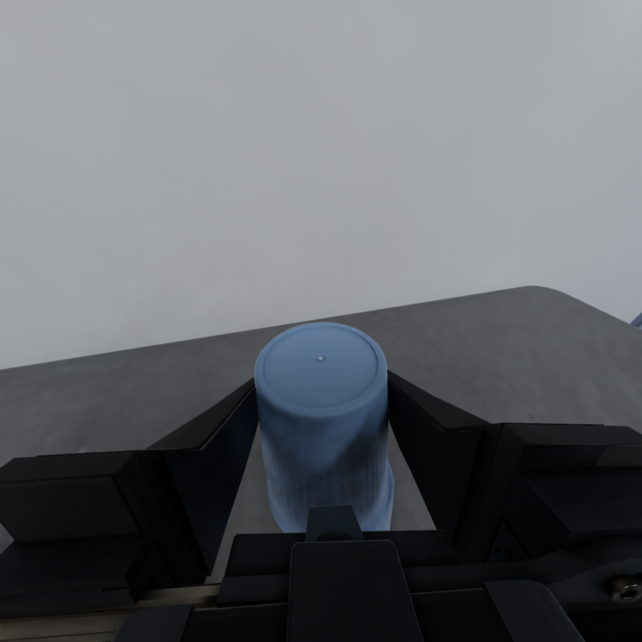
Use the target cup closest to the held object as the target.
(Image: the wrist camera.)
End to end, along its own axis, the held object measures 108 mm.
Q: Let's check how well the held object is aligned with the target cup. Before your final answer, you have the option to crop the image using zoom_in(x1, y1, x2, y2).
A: zoom_in(120, 260, 470, 610)
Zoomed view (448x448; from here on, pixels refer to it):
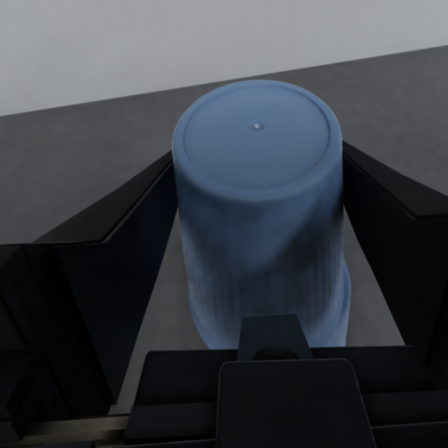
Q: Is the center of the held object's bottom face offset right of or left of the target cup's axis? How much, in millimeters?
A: 20 mm left
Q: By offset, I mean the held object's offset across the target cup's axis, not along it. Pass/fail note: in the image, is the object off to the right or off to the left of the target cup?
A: Off to the left
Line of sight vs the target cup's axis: 18°
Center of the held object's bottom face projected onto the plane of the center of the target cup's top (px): (265, 275)
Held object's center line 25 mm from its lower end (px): (263, 245)
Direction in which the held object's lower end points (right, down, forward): [0.04, 0.83, 0.56]
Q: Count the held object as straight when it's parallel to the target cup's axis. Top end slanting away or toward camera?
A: away
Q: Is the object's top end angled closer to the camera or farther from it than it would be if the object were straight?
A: It's angled farther from the camera.
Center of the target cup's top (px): (300, 273)
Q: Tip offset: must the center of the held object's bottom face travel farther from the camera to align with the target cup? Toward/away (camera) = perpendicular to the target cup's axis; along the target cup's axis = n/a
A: Yes
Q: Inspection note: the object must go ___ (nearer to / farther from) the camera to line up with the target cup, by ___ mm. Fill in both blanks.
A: Farther from, 4 mm
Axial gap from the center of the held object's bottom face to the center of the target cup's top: 12 mm
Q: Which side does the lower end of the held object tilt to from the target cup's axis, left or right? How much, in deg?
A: 1° right
